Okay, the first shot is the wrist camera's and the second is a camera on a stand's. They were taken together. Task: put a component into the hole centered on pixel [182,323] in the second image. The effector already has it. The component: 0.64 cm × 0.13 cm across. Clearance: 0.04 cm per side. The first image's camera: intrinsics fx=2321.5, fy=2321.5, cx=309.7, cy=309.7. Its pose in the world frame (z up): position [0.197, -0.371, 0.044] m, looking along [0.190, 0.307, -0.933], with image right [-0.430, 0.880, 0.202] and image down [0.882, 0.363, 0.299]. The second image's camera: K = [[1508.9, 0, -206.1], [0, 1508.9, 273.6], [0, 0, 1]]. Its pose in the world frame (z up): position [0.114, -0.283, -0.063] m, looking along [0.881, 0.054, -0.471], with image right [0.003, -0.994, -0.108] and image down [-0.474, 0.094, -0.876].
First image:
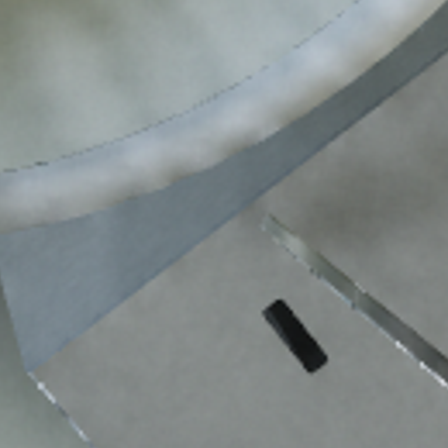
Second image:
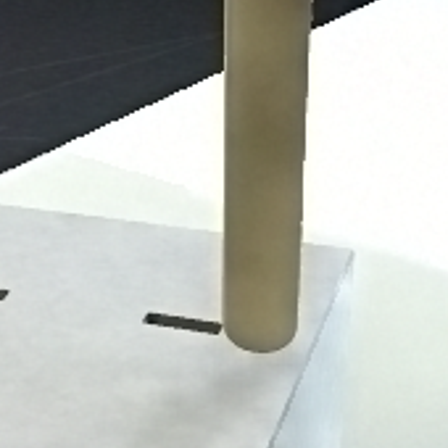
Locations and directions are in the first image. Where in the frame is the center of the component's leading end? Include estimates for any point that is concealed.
[284, 237]
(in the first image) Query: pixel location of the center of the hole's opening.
[295, 336]
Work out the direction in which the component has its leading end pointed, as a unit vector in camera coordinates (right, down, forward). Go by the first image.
[-0.27, -0.24, 0.93]
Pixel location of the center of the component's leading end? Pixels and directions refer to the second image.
[259, 349]
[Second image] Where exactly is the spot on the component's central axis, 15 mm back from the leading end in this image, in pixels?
[262, 205]
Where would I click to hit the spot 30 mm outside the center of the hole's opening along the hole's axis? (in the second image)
[187, 18]
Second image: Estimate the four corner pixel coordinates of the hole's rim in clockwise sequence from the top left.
[147, 311], [224, 323], [218, 335], [141, 322]
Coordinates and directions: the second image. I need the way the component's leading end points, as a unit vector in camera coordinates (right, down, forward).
[0.14, 0.83, 0.54]
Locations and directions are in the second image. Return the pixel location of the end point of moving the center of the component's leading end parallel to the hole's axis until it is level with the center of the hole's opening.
[258, 361]
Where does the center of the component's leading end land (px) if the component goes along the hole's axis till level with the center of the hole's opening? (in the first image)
[281, 233]
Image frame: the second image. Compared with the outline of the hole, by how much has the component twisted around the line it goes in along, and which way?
Anticlockwise, 9.6°.
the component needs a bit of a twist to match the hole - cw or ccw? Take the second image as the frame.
cw
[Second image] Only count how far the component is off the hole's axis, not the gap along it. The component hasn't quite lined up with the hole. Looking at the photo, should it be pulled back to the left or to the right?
It should be pulled back to the left.
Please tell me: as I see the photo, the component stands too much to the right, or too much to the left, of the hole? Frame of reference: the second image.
Too much to the right
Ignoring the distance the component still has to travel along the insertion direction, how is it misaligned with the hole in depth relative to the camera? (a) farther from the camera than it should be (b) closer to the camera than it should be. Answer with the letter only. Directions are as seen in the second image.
b
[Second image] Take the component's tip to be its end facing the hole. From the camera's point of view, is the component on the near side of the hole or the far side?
The near side.
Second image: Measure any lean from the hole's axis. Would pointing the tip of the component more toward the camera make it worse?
No
